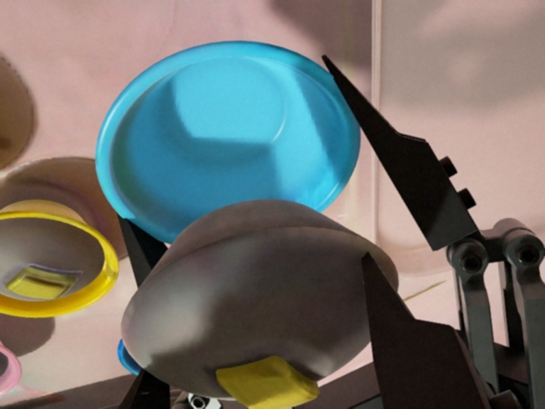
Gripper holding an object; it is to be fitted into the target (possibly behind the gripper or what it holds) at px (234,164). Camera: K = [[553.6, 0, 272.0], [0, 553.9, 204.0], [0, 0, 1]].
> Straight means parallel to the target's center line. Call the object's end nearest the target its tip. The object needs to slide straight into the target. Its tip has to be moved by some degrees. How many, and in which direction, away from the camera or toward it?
4 degrees, away from the camera.

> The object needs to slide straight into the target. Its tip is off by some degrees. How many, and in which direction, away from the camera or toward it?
4 degrees, toward the camera.

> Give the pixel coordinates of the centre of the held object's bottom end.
[251, 252]

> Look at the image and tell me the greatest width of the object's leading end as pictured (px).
170

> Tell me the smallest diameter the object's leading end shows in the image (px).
101

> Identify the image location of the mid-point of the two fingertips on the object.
[259, 310]

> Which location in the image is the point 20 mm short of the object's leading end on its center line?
[267, 323]

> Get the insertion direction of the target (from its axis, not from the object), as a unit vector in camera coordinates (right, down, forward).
[-0.19, -0.70, 0.69]

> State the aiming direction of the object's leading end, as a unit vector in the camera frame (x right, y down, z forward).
[-0.20, -0.74, 0.64]

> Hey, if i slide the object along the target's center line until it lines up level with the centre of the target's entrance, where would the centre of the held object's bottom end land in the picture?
[232, 164]
